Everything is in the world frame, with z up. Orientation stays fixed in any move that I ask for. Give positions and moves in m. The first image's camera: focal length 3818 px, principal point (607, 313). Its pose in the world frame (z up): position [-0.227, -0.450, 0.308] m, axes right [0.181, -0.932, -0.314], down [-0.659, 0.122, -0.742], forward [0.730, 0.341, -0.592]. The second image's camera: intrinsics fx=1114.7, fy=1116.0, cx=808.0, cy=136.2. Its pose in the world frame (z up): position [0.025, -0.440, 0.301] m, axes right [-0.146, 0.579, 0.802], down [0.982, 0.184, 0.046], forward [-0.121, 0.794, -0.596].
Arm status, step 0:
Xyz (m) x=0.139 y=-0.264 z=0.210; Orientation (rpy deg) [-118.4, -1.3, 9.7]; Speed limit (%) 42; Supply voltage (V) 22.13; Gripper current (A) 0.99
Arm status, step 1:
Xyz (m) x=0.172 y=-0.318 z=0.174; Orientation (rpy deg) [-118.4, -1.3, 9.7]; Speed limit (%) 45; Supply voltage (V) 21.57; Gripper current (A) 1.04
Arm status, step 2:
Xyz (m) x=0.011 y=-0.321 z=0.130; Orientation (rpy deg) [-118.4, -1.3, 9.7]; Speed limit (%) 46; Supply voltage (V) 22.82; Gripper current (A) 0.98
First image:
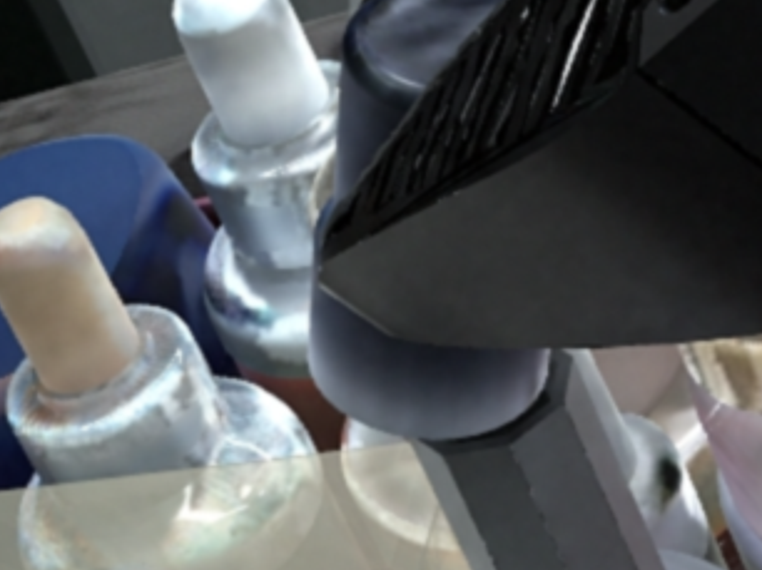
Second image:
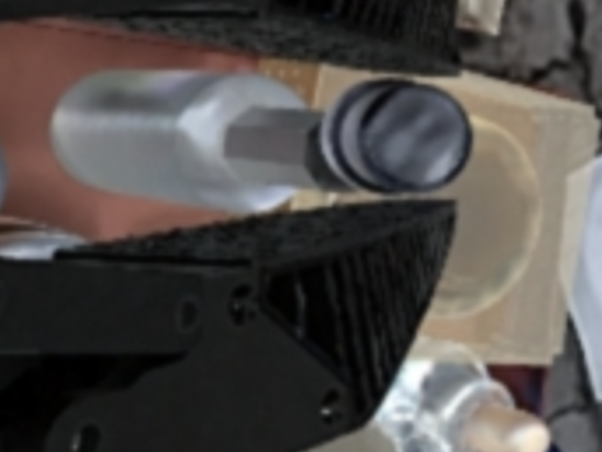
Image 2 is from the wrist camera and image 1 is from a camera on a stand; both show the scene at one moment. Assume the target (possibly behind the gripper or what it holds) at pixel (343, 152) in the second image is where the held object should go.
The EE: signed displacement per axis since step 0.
x=-0.128 y=-0.057 z=-0.080

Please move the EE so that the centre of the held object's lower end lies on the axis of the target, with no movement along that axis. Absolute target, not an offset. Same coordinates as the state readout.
x=0.015 y=-0.323 z=0.130

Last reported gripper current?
0.98 A
